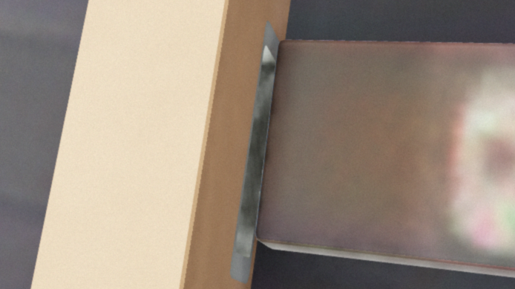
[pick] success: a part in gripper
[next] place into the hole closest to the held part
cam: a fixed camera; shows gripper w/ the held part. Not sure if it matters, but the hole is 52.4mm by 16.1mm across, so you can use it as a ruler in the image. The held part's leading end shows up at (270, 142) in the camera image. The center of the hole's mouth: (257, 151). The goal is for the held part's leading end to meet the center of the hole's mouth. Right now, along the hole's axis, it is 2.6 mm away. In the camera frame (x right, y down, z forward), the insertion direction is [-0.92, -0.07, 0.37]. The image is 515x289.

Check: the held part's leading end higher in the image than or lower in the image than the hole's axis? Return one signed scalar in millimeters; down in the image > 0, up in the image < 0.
-2.6
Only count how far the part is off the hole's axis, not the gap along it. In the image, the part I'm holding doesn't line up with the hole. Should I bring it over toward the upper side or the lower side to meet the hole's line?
lower
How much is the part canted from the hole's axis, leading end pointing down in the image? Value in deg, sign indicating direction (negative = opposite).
0.9
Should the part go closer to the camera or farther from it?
Closer
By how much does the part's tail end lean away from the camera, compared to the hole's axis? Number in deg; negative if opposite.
-0.8
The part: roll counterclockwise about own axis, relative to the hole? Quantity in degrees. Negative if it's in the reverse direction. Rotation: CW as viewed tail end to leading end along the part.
-0.4
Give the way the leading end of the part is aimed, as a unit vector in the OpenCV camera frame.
[-0.92, -0.06, 0.39]
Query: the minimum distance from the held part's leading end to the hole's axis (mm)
3.6 mm
